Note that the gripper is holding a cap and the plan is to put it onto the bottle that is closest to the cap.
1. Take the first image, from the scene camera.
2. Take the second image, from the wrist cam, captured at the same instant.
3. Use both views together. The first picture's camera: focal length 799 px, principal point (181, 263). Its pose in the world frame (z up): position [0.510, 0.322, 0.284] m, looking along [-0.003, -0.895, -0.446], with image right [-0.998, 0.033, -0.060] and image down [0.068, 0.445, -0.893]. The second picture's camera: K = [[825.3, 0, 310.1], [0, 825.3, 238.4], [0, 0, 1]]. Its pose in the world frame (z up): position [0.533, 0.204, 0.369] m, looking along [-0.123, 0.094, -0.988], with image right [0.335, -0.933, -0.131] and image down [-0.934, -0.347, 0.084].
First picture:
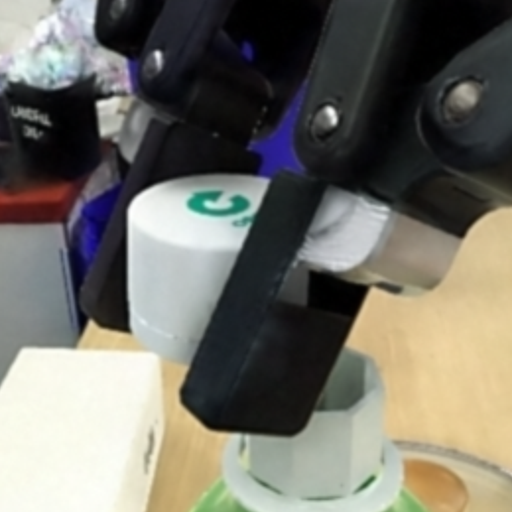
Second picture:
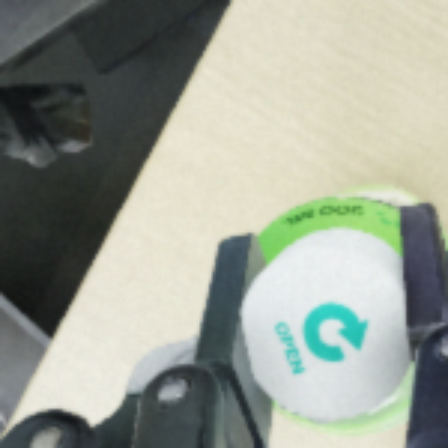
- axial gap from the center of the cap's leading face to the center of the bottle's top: 12.1 mm
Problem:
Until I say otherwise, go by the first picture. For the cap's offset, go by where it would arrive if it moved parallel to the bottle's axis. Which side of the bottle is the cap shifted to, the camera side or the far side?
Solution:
The camera side, 1.9 mm.
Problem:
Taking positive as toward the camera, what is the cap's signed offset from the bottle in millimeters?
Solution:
+1.9 mm
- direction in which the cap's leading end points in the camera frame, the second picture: [0.15, -0.14, 0.98]
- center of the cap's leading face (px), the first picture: (220, 321)
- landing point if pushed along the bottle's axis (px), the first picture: (222, 381)
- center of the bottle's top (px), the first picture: (312, 375)
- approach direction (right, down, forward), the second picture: [0.13, -0.08, 0.99]
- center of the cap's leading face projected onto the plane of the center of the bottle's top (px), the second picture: (346, 296)
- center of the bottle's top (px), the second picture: (320, 366)
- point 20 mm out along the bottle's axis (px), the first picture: (313, 272)
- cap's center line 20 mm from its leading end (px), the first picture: (222, 208)
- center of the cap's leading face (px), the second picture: (340, 306)
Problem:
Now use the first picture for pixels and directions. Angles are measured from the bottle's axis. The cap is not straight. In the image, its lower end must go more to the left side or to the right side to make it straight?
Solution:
right
